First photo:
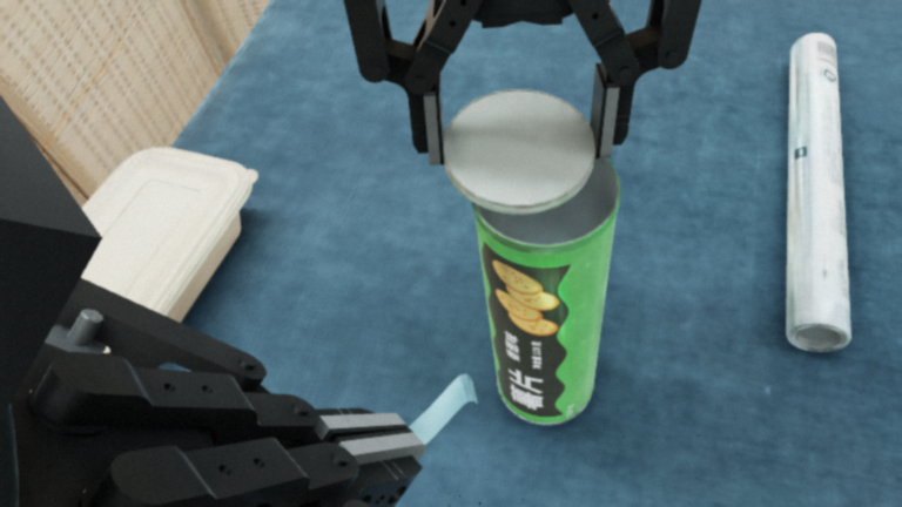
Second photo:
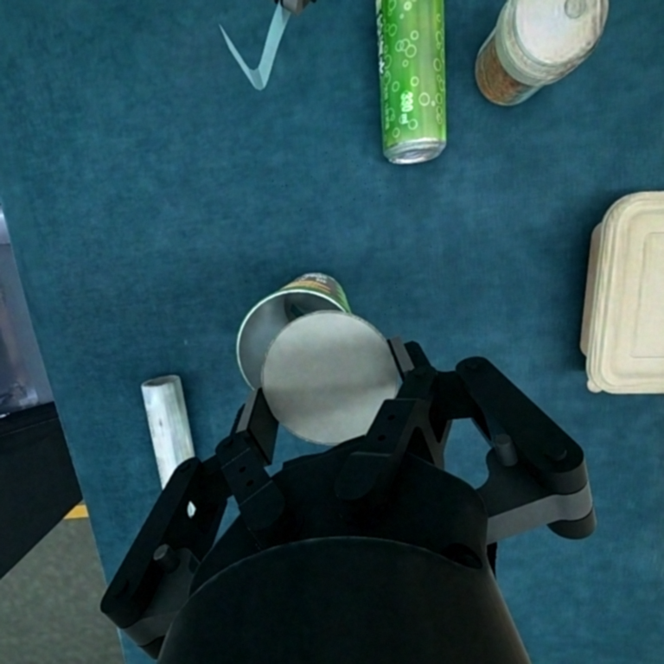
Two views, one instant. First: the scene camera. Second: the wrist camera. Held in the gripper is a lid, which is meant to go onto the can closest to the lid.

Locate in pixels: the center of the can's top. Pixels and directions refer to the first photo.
(544, 187)

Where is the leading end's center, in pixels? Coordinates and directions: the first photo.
(518, 153)

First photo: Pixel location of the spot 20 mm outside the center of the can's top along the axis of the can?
(544, 156)

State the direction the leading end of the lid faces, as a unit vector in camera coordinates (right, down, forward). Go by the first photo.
[0.06, 0.52, 0.85]

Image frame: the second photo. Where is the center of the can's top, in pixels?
(299, 352)

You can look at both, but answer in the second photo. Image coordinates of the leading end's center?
(329, 376)

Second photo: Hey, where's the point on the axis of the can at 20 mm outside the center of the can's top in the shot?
(295, 362)

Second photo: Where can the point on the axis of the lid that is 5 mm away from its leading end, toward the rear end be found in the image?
(329, 379)

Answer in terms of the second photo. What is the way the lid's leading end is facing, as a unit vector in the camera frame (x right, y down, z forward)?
[0.08, -0.14, 0.99]

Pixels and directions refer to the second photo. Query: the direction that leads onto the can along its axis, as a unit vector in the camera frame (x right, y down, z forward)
[0.00, -0.20, 0.98]

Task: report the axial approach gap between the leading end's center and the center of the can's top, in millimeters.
5.9 mm

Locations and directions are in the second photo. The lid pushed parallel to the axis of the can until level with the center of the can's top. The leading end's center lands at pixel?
(329, 373)

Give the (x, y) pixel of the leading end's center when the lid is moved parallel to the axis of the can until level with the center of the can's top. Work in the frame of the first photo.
(518, 162)

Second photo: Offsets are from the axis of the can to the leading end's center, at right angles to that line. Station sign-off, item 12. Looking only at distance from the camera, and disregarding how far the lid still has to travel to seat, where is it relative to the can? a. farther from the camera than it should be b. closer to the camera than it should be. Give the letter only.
a

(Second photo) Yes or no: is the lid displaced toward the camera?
No

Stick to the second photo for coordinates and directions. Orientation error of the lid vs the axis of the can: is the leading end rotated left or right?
Right

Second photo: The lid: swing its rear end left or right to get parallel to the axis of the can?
Right

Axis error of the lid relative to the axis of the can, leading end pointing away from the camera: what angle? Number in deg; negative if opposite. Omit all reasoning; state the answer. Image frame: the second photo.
2

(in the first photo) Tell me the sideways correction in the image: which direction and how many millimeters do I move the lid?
Right, 11.6 mm

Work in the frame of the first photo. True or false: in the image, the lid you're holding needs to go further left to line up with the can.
False
